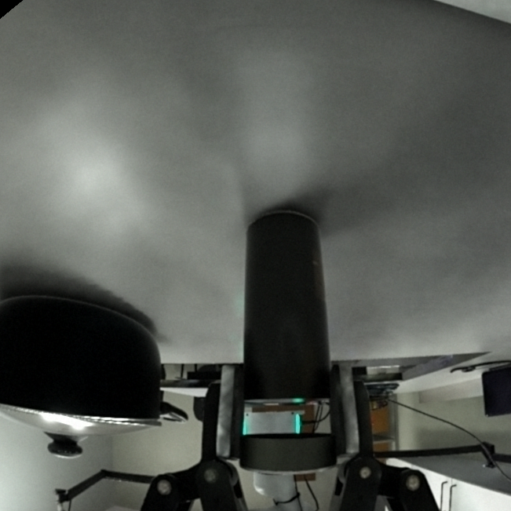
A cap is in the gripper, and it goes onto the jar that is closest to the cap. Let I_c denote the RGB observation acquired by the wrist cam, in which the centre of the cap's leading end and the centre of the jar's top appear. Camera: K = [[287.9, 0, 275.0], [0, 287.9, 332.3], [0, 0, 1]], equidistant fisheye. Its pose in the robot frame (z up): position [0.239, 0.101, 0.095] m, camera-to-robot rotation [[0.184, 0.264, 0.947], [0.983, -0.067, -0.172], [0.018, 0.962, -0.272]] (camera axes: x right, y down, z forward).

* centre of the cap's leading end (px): [287, 435]
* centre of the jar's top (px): [287, 401]
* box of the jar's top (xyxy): [242, 398, 332, 402]
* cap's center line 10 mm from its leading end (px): [287, 458]
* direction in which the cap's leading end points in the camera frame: [-0.01, -0.96, 0.29]
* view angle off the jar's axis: 87.9 degrees
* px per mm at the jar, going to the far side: 0.1
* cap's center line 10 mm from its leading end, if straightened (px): [288, 458]
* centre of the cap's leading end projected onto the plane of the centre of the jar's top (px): [287, 400]
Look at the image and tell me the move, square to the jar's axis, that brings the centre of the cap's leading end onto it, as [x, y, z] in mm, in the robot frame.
[9.5, -1.0, 0.0]
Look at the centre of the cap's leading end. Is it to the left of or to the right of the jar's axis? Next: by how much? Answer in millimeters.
0.4 mm left
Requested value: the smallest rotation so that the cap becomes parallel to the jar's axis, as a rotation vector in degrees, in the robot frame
[0, 1, 0]
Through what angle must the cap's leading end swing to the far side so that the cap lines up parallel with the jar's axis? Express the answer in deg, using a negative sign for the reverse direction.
-1.2
